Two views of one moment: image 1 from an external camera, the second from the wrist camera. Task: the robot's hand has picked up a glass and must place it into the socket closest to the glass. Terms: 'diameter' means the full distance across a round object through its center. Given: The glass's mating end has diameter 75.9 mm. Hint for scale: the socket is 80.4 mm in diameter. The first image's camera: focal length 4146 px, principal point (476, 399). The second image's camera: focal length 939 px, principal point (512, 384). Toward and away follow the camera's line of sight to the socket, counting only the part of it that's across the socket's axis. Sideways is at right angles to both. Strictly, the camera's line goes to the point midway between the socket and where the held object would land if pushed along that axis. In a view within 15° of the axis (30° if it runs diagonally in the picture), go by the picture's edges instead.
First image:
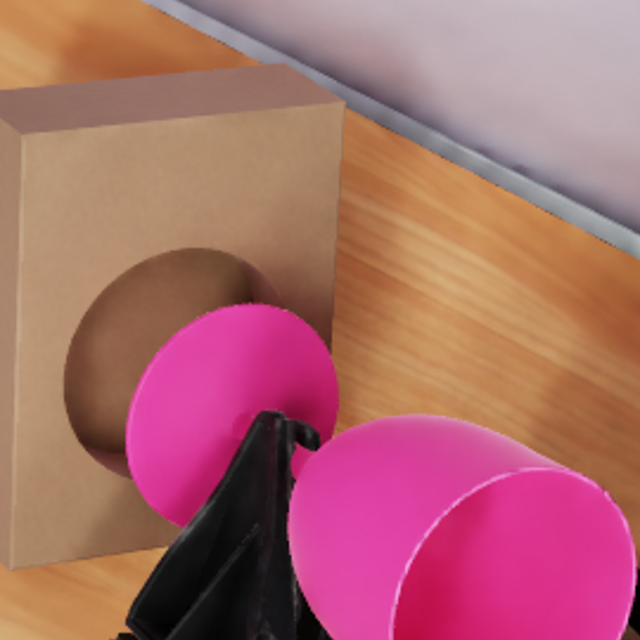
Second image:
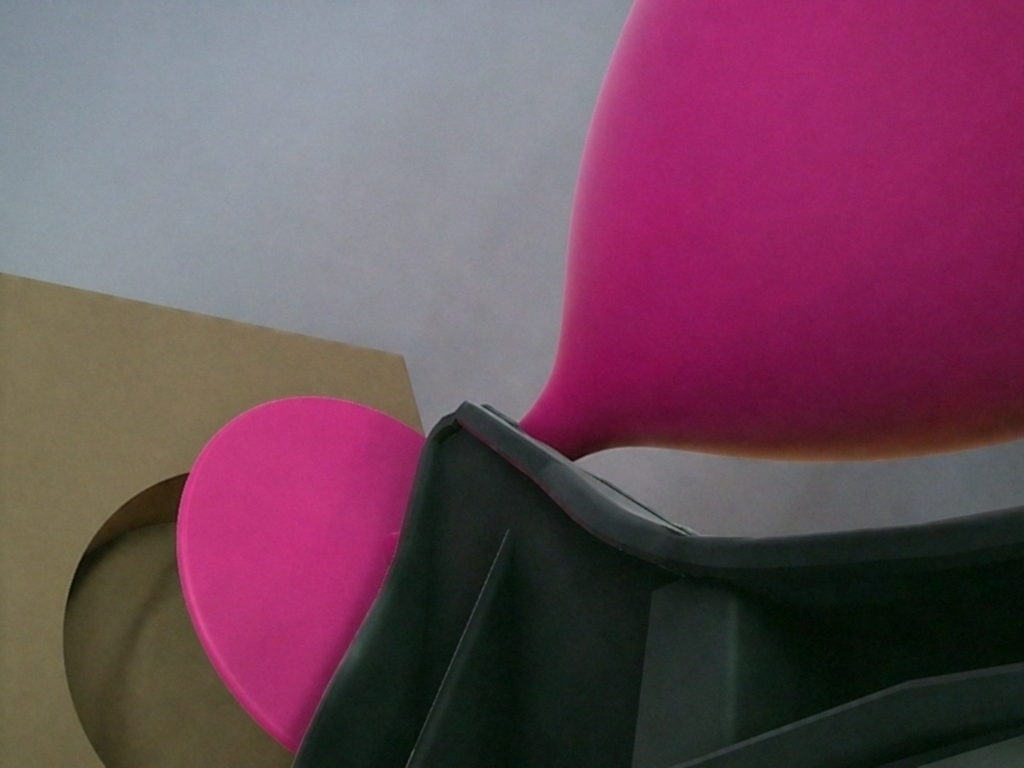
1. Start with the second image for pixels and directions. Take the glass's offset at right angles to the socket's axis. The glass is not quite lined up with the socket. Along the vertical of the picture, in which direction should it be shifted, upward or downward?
Upward

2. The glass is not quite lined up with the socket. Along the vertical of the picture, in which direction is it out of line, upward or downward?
Downward

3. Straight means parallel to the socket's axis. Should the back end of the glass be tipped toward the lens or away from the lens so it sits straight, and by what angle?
Toward the lens, 3.4°

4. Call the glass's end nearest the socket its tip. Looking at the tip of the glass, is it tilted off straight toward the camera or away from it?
Toward

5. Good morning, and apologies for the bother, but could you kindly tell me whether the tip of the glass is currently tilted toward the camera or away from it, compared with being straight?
Toward
